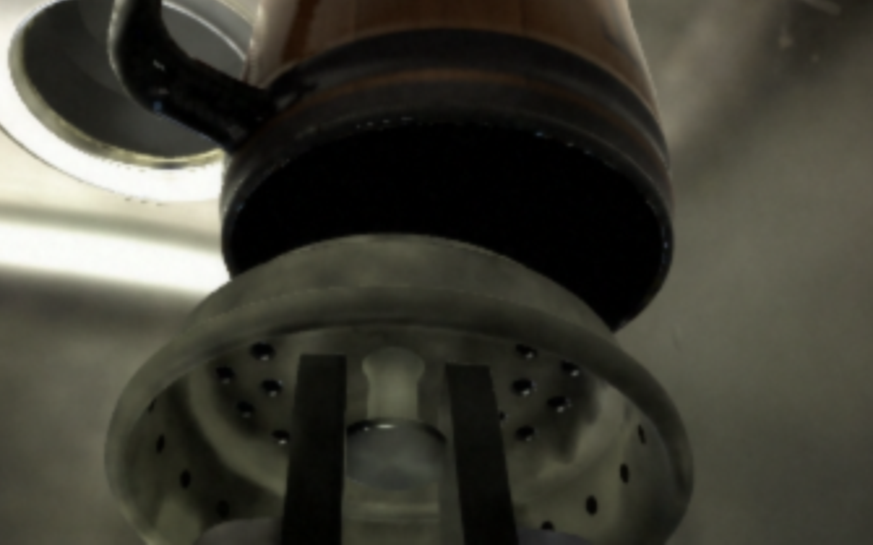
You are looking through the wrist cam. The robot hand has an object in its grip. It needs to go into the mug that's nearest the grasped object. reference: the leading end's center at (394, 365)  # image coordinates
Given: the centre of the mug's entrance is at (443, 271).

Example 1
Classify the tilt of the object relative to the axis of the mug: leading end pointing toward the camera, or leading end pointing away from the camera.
Away
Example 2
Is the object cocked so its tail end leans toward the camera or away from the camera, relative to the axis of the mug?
Toward
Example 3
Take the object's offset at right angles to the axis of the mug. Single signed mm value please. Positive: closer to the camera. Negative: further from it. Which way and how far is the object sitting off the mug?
4.8
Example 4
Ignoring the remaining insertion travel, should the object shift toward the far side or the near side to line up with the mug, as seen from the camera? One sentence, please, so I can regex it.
It should shift toward the far side.
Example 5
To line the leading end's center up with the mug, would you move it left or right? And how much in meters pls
Right, 0.0087 m
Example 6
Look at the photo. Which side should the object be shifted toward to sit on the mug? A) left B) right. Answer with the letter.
B
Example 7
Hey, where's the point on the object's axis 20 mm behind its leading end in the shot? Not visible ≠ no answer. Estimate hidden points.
(392, 480)
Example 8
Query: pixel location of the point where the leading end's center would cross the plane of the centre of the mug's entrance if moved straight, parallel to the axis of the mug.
(397, 257)
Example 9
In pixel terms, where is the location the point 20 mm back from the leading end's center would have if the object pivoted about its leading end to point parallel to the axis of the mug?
(391, 491)
